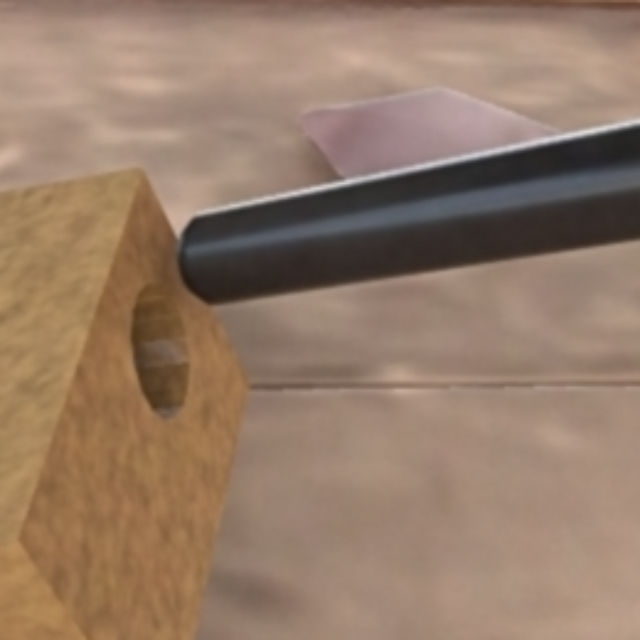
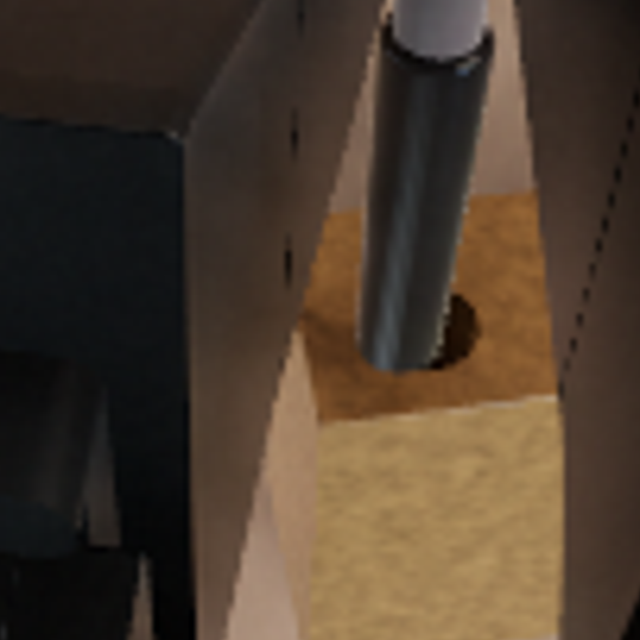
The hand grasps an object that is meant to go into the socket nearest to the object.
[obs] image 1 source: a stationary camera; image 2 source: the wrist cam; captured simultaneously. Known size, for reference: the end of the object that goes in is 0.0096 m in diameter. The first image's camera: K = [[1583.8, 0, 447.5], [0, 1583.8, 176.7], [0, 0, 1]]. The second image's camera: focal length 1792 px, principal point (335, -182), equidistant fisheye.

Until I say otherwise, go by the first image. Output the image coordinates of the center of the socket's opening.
(161, 350)
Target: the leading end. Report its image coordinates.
(191, 262)
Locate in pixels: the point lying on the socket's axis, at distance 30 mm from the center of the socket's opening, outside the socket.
(488, 301)
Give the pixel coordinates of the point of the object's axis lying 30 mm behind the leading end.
(520, 202)
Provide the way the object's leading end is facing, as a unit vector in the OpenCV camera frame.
[-0.95, 0.18, 0.24]
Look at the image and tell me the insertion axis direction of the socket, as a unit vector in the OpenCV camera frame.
[-0.96, 0.16, 0.22]
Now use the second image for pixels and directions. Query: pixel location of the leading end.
(396, 349)
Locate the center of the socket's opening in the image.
(421, 326)
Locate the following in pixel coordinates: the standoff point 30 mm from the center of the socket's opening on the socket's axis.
(445, 119)
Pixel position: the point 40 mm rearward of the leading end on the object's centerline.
(434, 59)
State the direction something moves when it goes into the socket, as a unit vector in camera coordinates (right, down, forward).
[-0.04, 0.83, 0.56]
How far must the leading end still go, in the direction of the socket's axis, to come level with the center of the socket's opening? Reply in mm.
4.4 mm
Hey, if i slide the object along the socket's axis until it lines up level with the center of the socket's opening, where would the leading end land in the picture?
(394, 376)
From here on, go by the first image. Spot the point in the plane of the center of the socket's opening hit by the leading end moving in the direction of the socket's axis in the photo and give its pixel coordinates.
(145, 270)
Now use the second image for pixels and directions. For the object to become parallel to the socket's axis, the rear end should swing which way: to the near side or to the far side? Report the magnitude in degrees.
far side, 2°
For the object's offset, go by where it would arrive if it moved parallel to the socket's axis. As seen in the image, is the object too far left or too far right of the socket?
Too far left
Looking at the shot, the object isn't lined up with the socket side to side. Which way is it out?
Left
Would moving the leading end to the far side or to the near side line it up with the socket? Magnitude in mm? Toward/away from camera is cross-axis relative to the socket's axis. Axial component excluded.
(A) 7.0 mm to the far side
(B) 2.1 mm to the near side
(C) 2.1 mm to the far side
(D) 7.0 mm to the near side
A
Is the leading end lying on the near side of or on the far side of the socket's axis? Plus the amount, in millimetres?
near side, 7.0 mm
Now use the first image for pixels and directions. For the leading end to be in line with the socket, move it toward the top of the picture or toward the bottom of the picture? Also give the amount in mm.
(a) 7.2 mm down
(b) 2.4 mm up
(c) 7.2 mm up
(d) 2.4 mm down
a
